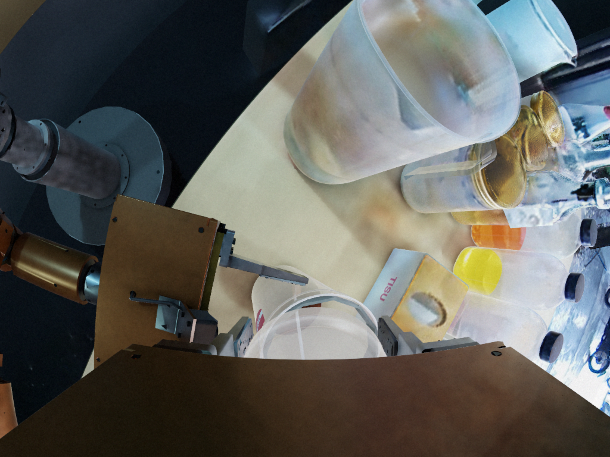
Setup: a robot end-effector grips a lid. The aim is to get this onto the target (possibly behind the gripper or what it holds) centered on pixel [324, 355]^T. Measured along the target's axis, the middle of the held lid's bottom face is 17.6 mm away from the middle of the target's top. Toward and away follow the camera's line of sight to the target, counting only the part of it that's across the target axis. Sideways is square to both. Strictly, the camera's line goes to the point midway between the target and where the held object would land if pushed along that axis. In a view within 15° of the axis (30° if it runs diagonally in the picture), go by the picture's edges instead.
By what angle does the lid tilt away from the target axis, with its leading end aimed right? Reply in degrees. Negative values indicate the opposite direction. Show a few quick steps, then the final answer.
Leading end at (315, 373)
10 mm back along its center line: (315, 380)
If it were straight, that would be at (319, 380)
The difference has a component of 3.4 px left
At about 1.53 px/mm, that's 3.4 / 1.53 = 2.2 mm
Its tail end leans asin(2.2 / 10) = 13° that way, so its leading end points right
So: 13
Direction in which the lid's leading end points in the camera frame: [0.01, -0.02, 1.00]
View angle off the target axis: 31°
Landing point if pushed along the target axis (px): (308, 362)
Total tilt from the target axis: 14°
